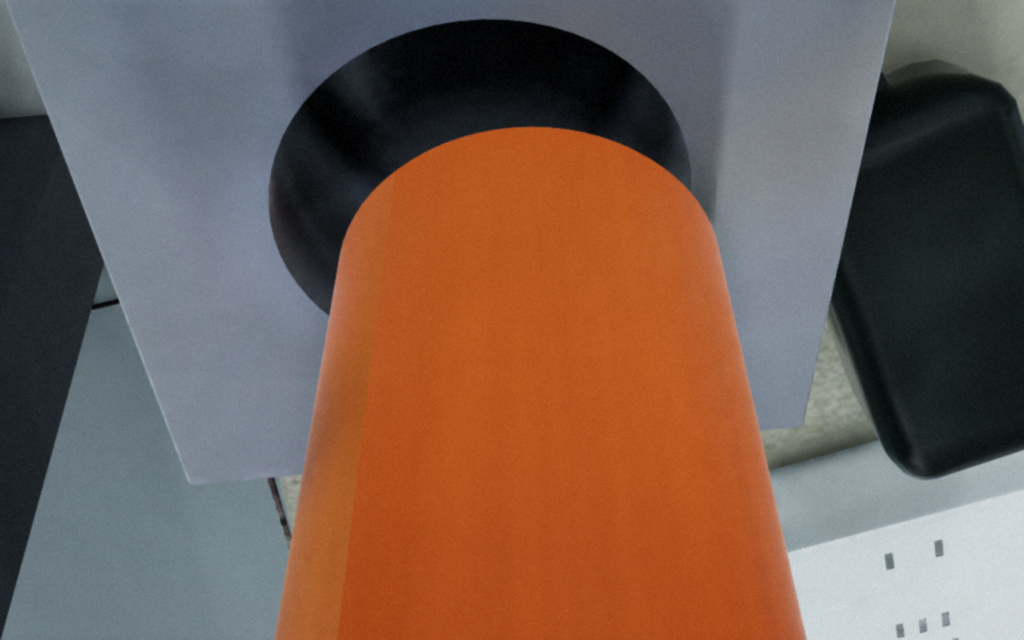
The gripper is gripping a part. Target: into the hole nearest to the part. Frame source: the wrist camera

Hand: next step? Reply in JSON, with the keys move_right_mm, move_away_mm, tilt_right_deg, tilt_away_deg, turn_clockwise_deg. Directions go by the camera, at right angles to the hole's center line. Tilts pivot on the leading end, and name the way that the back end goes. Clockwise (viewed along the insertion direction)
{"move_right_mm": -4.1, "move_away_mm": -8.4, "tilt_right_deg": 5, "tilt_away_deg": 0, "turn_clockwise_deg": 0}
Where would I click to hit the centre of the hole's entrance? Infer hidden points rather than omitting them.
(482, 210)
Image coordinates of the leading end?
(529, 283)
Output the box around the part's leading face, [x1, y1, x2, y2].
[339, 123, 719, 410]
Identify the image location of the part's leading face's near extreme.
(507, 123)
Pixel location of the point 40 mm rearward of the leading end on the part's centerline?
(536, 567)
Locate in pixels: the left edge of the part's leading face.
(343, 300)
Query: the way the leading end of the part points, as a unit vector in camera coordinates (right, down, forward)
[-0.01, -0.68, 0.73]
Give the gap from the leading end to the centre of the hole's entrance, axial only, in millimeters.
5 mm
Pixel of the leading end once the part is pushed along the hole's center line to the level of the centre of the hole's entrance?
(525, 259)
